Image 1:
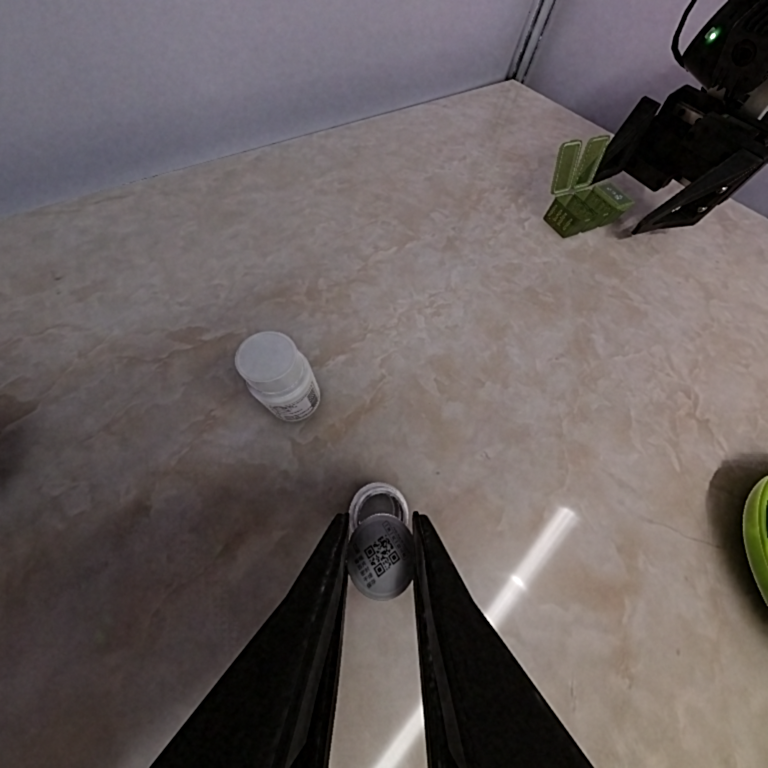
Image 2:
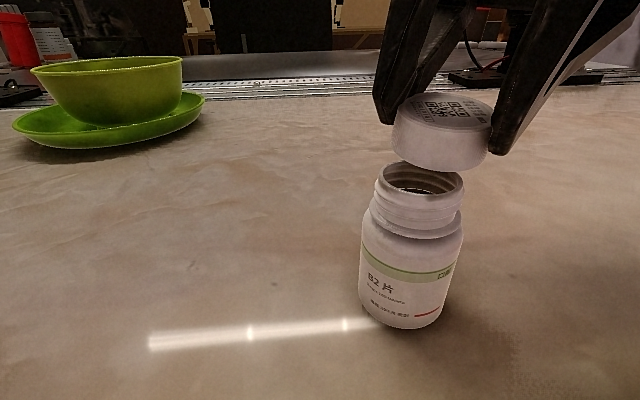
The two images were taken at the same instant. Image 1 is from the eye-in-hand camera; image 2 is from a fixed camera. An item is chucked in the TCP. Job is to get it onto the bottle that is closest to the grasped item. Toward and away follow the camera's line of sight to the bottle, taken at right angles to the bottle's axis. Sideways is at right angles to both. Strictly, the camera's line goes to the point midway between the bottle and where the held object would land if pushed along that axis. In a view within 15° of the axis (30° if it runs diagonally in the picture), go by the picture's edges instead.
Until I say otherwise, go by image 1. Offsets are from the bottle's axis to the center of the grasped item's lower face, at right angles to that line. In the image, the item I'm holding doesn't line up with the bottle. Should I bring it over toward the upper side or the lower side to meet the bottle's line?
upper

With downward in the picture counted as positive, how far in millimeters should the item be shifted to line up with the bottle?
-11.1 mm

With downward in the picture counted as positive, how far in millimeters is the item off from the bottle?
+11.1 mm

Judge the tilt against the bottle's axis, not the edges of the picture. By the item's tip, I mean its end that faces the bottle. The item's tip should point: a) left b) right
a

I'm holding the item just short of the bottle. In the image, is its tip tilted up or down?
Down

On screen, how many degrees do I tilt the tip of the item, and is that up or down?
6°, up
